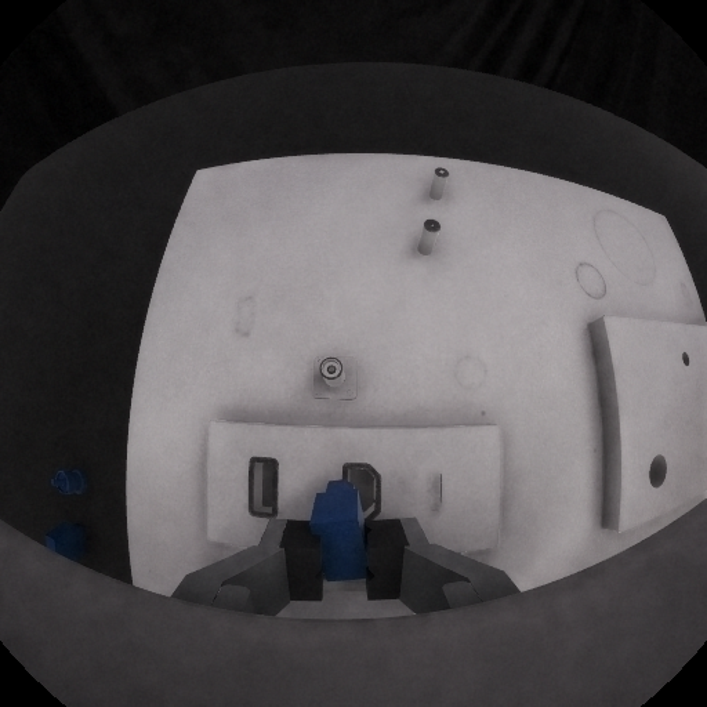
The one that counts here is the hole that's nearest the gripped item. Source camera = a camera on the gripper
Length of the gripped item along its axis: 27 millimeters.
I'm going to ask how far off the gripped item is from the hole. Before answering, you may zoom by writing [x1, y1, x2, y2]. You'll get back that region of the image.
[270, 410, 430, 570]
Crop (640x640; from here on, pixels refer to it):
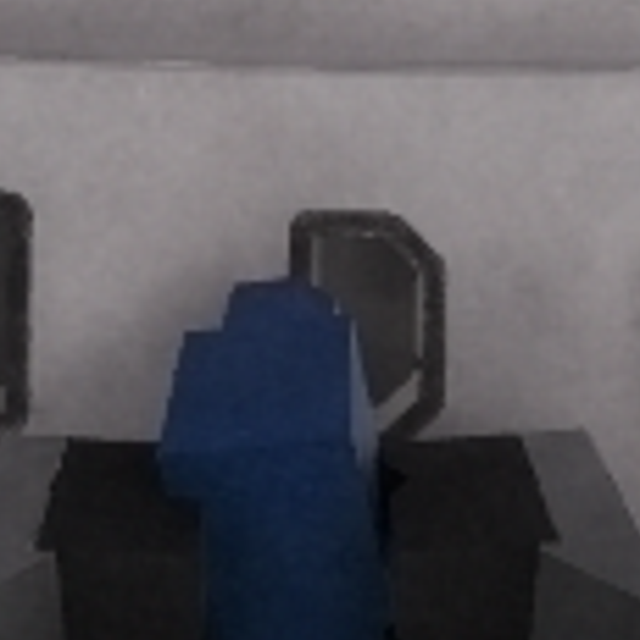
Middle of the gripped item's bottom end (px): (302, 369)
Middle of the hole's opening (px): (366, 336)
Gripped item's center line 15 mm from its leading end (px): (289, 470)
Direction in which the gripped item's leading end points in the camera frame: [0.04, -0.07, 1.00]

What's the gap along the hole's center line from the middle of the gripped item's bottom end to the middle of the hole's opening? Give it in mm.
Can't tell exactly from nearly end-on: probably 7 to 20 mm. A side view would settle it.
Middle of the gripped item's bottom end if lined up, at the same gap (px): (366, 357)
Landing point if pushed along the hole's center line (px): (307, 347)
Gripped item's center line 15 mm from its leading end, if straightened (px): (291, 406)

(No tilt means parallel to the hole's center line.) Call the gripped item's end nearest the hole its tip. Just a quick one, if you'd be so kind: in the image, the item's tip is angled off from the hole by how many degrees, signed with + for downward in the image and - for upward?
-20°

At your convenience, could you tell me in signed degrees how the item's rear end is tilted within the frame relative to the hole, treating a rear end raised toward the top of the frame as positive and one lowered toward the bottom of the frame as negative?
-20°

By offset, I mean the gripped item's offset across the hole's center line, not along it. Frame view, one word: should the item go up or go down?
up

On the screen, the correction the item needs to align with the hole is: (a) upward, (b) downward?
(a) upward

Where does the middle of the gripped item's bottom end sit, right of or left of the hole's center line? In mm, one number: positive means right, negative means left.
-5.3

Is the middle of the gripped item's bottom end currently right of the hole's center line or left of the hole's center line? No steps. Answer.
Left
